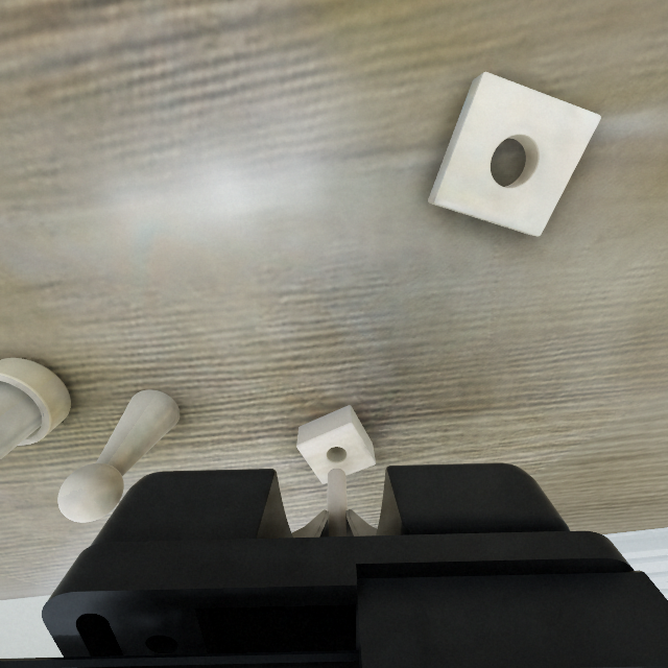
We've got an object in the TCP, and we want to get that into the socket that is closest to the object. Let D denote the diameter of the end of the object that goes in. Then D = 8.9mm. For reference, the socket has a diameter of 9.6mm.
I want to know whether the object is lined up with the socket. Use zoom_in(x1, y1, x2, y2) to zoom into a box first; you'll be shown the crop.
zoom_in(270, 410, 410, 550)
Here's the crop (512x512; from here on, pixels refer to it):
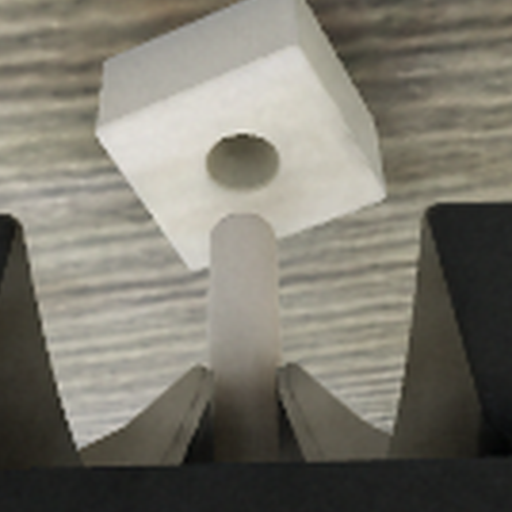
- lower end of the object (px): [242, 235]
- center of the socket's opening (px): [243, 165]
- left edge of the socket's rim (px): [206, 166]
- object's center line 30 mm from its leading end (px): [244, 445]
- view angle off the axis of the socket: 43°
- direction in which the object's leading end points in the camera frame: [0.00, -0.40, 0.92]
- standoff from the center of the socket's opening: 4.8 mm
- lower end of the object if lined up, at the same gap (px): [243, 191]
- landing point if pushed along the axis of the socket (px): [241, 208]
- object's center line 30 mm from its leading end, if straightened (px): [249, 444]

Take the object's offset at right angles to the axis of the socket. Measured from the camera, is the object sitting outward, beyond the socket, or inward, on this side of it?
Outward

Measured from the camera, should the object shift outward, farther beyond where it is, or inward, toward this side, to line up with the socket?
Inward
